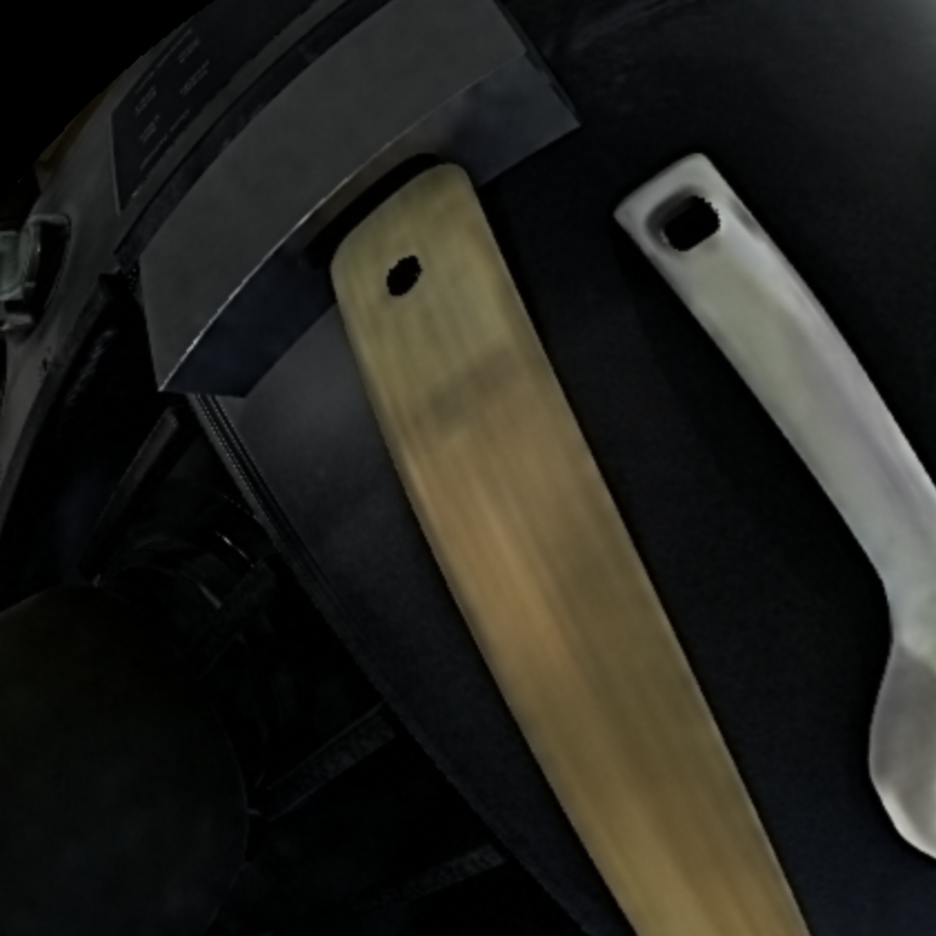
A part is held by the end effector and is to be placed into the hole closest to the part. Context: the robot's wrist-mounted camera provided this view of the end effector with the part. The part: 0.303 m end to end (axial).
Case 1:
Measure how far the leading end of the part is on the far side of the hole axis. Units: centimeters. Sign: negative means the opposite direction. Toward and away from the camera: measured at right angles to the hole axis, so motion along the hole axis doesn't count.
0.02
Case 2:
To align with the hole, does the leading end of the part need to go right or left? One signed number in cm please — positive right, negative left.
-0.36
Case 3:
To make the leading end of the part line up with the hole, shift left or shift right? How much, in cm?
0.36 cm left
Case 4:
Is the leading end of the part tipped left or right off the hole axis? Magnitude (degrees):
0 degrees
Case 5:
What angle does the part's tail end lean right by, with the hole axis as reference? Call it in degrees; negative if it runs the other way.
0
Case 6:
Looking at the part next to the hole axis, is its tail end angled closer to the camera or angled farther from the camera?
closer
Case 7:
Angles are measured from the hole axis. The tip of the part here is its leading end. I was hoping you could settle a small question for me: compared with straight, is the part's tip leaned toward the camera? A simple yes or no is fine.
No
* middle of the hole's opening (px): [365, 211]
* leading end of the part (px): [390, 211]
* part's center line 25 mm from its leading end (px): [431, 314]
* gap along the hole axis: 0.24 cm
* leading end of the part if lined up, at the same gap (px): [368, 220]
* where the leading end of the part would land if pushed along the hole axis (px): [386, 202]
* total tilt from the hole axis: 4 degrees
